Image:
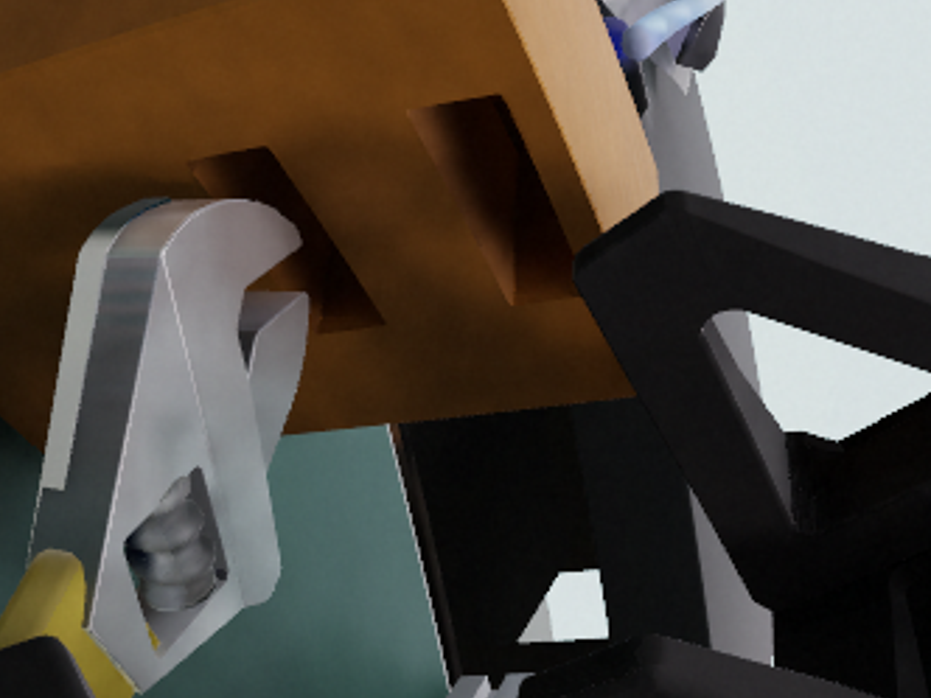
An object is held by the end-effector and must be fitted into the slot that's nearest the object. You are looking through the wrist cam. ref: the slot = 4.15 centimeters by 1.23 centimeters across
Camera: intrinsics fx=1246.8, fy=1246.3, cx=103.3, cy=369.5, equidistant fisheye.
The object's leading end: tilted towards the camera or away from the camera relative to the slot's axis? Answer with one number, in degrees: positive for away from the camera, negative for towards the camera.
3

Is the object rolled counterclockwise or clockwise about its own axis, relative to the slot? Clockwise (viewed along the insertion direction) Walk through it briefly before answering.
Across its leading end, its midline runs from [235, 226] to [298, 226]
Matched to the slot, that would run from [236, 228] to [297, 224]
So it's rolled about 4° clockwise
Answer: clockwise

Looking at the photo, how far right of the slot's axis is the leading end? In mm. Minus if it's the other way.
-4.2

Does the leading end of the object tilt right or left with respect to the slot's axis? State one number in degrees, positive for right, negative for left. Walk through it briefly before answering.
Leading end at [266, 226]
50 mm back along its center line: [106, 521]
If it were straight, that would be at [197, 561]
The difference has a component of 96.3 px left
At about 8.66 px/mm, that's 96.3 / 8.66 = 11.1 mm
Its back end leans asin(11.1 / 50) = 13° that way, so its leading end points right
Answer: 13

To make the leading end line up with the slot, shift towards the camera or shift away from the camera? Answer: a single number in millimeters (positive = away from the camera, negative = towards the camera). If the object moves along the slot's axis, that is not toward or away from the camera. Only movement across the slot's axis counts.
6.7

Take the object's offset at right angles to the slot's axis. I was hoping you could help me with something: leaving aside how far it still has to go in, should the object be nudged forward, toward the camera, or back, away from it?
back
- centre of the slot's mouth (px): [293, 248]
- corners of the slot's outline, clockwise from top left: [184, 162], [266, 142], [388, 325], [315, 335]
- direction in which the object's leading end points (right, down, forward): [0.44, -0.74, 0.51]
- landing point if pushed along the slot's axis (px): [269, 213]
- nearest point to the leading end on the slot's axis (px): [290, 261]
